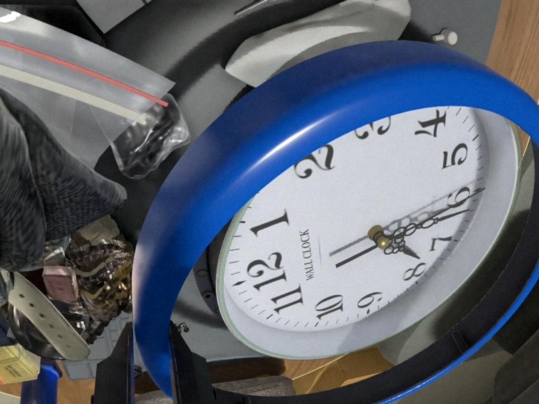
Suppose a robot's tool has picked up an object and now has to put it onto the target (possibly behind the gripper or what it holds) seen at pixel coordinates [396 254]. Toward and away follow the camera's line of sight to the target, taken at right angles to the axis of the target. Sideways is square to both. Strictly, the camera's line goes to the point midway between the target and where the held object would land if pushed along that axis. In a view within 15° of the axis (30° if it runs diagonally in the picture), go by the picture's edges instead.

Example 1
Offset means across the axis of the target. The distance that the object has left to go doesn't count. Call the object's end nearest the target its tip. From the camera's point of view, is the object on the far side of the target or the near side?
The near side
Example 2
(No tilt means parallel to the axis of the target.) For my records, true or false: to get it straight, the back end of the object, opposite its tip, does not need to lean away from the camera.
False
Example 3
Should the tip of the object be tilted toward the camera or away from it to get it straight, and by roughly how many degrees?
Toward the camera, 4°
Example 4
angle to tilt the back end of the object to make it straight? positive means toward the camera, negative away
-4°
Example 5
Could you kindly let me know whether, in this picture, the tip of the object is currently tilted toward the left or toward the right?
The tip is tilted toward the right.
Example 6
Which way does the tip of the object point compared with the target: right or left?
Right
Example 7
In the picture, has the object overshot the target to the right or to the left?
It has overshot to the left.
